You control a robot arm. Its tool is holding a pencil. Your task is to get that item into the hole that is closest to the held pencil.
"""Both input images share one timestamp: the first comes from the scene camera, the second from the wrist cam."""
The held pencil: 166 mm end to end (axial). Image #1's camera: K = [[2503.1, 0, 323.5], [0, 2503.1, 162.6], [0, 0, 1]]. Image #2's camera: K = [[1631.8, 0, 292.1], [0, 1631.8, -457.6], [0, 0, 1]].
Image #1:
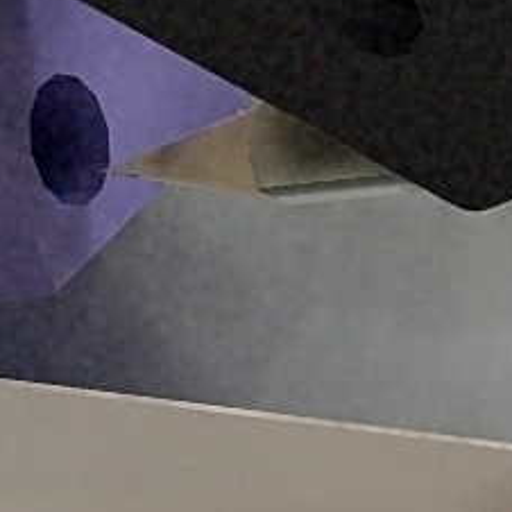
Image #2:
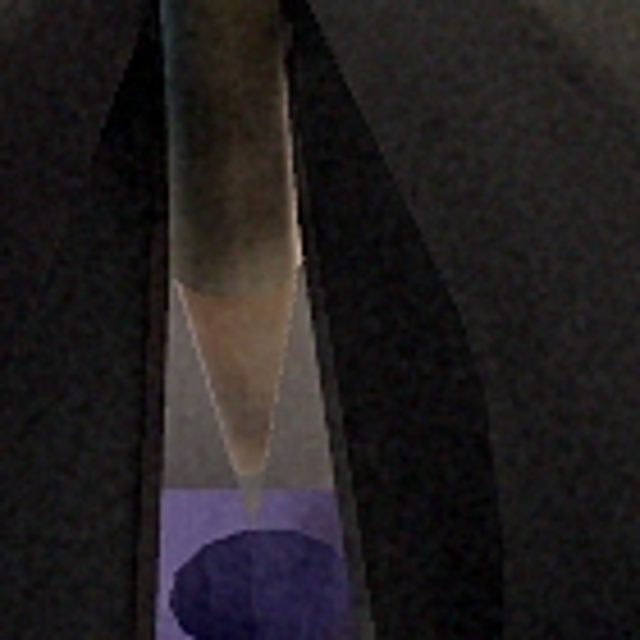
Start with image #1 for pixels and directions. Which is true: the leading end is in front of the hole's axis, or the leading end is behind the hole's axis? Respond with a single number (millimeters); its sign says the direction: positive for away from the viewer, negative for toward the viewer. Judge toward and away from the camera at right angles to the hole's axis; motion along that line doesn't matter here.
+1.9
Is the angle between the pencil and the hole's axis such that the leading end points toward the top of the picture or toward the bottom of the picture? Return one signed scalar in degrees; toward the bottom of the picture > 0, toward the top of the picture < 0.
-1
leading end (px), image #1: [101, 171]
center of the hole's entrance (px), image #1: [70, 139]
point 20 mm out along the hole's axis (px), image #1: [287, 107]
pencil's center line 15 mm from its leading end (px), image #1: [262, 152]
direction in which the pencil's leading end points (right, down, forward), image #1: [-0.86, 0.10, 0.50]
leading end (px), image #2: [253, 531]
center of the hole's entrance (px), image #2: [260, 588]
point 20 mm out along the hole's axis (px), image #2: [237, 248]
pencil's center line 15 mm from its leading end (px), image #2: [238, 283]
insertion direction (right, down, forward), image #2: [0.06, 1.00, 0.05]
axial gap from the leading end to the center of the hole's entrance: 1.1 mm
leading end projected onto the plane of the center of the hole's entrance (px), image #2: [254, 549]
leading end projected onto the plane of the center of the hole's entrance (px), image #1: [89, 172]
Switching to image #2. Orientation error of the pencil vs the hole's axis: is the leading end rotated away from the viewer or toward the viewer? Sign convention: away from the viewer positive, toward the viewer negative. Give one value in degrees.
-1
